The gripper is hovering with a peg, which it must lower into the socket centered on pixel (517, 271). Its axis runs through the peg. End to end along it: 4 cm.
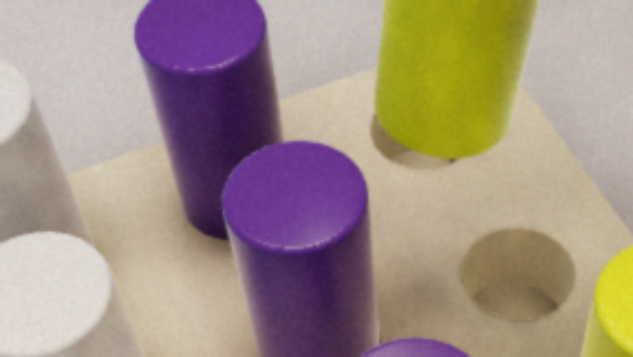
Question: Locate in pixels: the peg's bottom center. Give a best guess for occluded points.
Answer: [443, 111]
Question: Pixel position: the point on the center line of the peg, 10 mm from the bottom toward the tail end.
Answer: [455, 33]
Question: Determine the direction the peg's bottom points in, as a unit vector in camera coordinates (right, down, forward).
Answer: [-0.11, 0.55, 0.83]
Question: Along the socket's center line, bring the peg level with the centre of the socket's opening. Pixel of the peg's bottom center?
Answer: [441, 268]
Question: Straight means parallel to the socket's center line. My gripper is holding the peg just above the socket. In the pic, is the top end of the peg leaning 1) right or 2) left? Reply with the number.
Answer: 1
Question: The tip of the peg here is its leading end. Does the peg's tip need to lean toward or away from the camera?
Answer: It needs to lean away from the camera.
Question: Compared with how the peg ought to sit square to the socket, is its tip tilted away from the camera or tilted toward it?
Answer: Toward it
